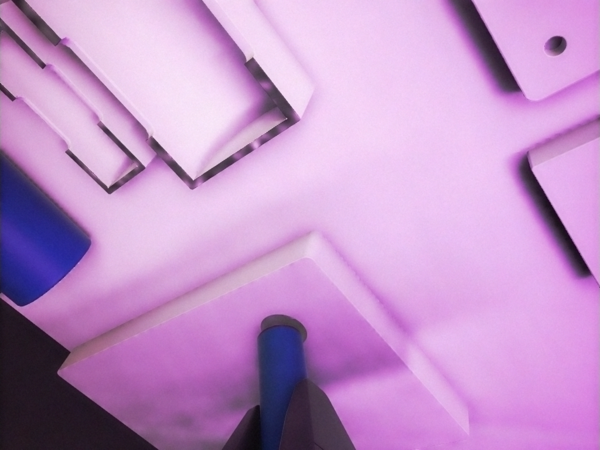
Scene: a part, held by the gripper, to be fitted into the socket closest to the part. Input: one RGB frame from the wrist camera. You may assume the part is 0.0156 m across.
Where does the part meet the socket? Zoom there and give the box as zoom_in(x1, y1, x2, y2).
zoom_in(200, 270, 380, 450)
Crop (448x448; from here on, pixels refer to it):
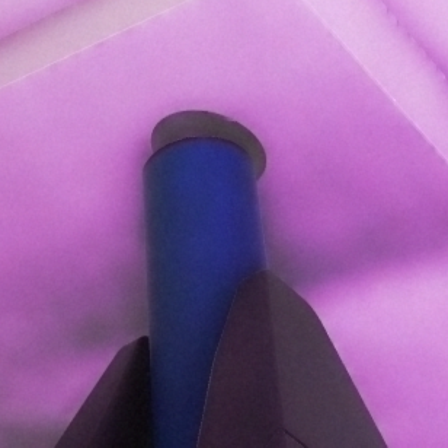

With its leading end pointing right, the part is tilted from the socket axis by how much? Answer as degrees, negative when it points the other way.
-17

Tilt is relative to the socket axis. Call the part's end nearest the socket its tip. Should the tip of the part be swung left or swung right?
It should be swung right.
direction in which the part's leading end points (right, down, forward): [-0.10, -0.61, 0.79]
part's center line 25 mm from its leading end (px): (212, 332)
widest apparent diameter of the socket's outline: 117 px
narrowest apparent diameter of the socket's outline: 75 px

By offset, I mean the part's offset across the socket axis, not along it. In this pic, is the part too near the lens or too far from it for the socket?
Too near

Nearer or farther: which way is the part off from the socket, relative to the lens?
Nearer
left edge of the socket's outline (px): (151, 134)
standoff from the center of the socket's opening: 5.9 mm
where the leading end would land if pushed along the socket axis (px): (207, 139)
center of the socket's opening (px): (207, 152)
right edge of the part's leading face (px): (252, 174)
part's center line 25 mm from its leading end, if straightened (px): (149, 329)
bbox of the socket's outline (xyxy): [150, 111, 265, 191]
